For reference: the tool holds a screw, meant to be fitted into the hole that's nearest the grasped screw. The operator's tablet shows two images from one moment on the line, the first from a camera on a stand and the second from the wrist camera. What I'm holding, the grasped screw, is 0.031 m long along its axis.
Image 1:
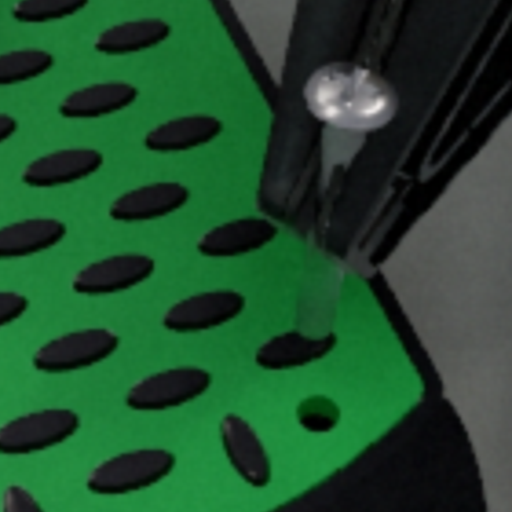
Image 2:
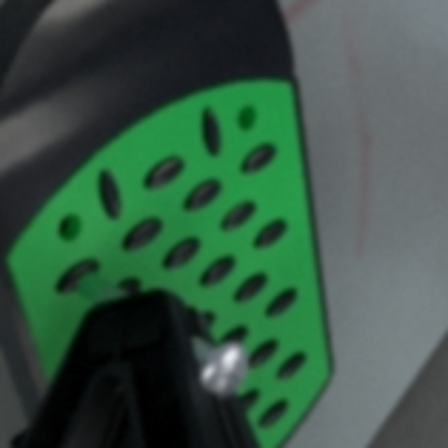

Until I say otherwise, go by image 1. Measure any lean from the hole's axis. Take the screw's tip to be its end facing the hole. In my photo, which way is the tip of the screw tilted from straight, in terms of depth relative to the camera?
Toward the camera
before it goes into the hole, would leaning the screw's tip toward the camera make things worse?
yes
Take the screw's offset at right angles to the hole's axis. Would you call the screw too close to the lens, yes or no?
No
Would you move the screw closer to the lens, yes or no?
Yes
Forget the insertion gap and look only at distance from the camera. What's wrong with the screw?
Too far from the camera.
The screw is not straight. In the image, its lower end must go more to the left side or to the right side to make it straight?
right
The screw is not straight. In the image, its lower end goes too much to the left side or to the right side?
left
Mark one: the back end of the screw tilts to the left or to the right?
right
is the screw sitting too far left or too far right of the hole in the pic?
too far left
